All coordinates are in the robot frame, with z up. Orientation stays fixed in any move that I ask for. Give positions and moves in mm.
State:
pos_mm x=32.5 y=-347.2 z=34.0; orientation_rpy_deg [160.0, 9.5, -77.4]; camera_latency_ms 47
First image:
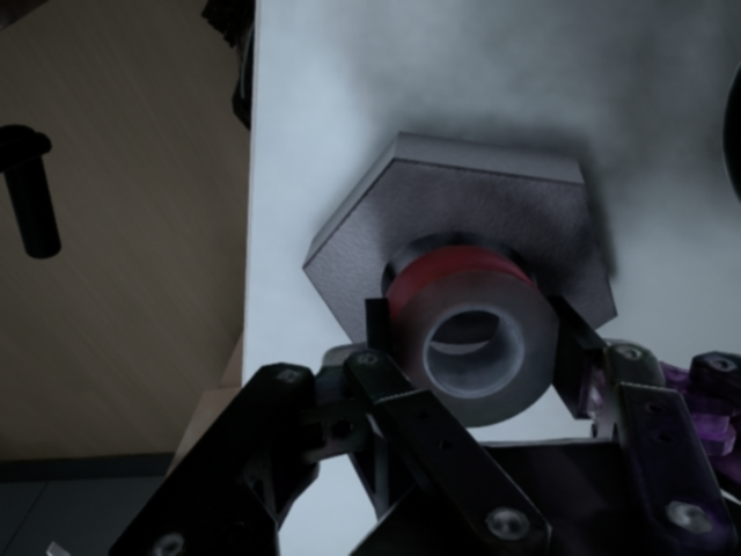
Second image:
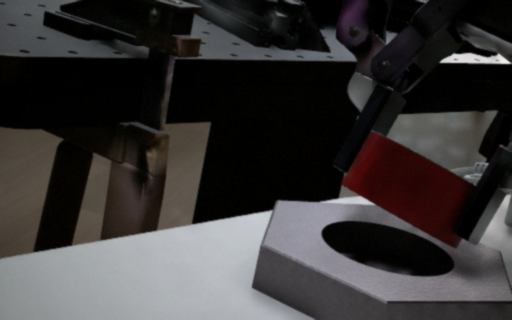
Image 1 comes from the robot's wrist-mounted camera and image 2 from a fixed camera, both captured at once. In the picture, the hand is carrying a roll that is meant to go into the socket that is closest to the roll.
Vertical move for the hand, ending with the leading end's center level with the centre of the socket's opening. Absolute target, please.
x=32.5 y=-347.2 z=20.6
